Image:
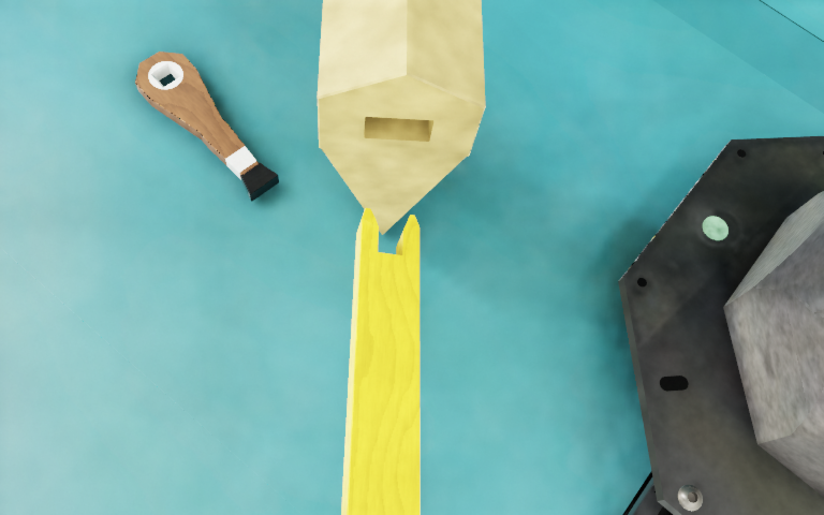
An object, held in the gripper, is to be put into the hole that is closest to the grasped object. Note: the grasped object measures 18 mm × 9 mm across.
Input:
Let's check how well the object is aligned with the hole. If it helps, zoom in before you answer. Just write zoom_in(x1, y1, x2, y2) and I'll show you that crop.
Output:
zoom_in(210, 20, 600, 410)
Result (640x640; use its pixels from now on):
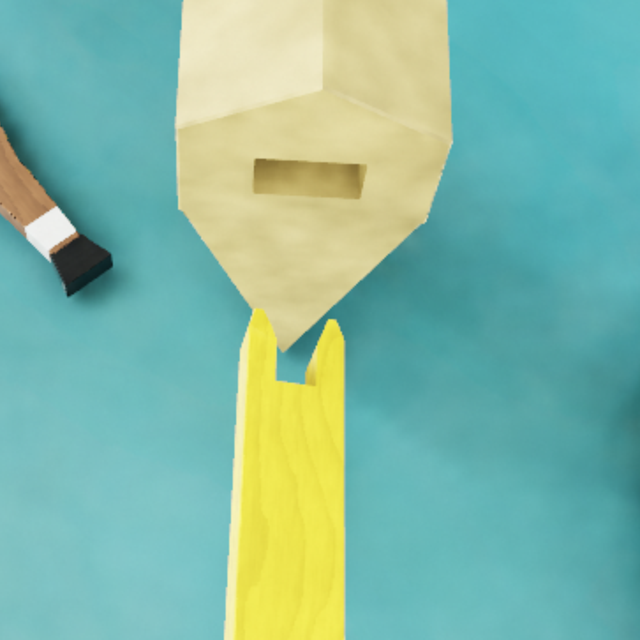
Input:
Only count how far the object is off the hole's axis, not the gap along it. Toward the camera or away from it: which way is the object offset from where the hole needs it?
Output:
Away
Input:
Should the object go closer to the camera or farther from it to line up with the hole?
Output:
Closer
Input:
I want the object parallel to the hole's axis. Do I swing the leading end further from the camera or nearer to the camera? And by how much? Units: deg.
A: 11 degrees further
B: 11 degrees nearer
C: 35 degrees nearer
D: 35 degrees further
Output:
B
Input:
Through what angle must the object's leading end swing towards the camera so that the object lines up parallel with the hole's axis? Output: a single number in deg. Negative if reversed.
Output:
+11
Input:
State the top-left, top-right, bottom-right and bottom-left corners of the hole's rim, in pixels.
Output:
[254, 158], [367, 164], [360, 199], [252, 193]
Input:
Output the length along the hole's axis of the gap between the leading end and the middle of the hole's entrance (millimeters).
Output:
30.3
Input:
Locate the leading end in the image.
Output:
[292, 323]
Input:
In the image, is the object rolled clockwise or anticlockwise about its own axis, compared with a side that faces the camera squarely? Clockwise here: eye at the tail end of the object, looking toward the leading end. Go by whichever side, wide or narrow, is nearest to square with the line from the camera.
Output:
Clockwise
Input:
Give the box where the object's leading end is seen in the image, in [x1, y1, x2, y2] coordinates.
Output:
[246, 305, 338, 340]
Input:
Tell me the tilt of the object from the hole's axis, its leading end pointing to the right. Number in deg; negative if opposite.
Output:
0
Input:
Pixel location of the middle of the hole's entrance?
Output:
[308, 179]
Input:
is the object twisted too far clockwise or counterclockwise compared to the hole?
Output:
clockwise
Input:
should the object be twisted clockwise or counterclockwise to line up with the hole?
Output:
counterclockwise
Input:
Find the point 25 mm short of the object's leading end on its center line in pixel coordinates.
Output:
[289, 436]
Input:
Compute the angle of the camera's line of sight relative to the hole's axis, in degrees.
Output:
58
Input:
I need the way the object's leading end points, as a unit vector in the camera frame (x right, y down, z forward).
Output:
[0.00, -0.84, 0.55]
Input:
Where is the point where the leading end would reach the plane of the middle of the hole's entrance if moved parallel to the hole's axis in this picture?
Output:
[294, 185]
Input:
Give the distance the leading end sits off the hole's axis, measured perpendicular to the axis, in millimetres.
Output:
3.6
